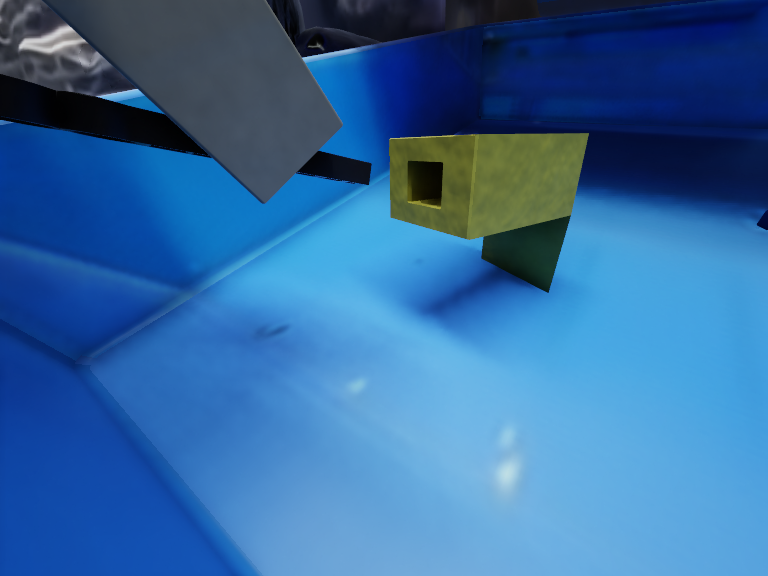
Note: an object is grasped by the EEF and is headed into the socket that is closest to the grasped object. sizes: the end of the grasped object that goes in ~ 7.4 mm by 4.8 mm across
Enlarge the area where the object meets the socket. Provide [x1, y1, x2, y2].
[290, 30, 520, 260]
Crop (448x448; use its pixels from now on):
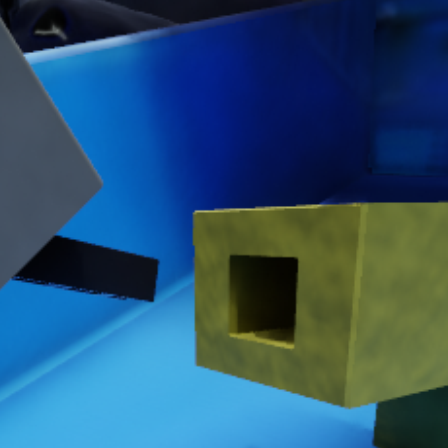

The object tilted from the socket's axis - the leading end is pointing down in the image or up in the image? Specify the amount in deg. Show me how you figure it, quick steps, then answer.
Leading end at [140, 280]
10 mm back along its center line: [63, 264]
If it were straight, that would be at [63, 286]
The difference has a component of 21.8 px up in the image
At about 9.59 px/mm, that's 21.8 / 9.59 = 2.3 mm
Its back end leans asin(2.3 / 10) = 13° that way, so its leading end points down in the image
Final answer: Down, 13 degrees

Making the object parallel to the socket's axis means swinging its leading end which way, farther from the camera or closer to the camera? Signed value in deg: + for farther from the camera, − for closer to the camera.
-2

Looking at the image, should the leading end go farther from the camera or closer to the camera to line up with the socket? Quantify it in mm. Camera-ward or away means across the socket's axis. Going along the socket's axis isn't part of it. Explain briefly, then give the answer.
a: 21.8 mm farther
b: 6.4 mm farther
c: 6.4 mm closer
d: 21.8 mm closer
Leading end at [140, 280], socket at [260, 300]
Gap along the axis ≈ 13.2 mm
Pushed straight in, it lands at [227, 273]
Its miss has a component of 31.4 px farther from the camera
Scale that way ≈ 4.93 px/mm
Offset = 31.4 / 4.93 = 6.4 mm
Final answer: c

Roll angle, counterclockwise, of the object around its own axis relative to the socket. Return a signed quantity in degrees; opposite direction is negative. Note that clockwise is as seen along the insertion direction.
3

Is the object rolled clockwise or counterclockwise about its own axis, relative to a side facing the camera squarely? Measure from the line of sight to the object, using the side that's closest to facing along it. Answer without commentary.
Counterclockwise

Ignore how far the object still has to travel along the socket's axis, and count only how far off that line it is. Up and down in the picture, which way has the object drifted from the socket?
Up

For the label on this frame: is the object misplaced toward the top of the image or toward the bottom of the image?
Top
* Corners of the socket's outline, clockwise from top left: [229, 254], [298, 257], [294, 349], [228, 335]
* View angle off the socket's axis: 50 degrees
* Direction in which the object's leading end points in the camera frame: [0.81, -0.03, 0.59]
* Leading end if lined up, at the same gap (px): [171, 310]
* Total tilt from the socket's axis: 13 degrees
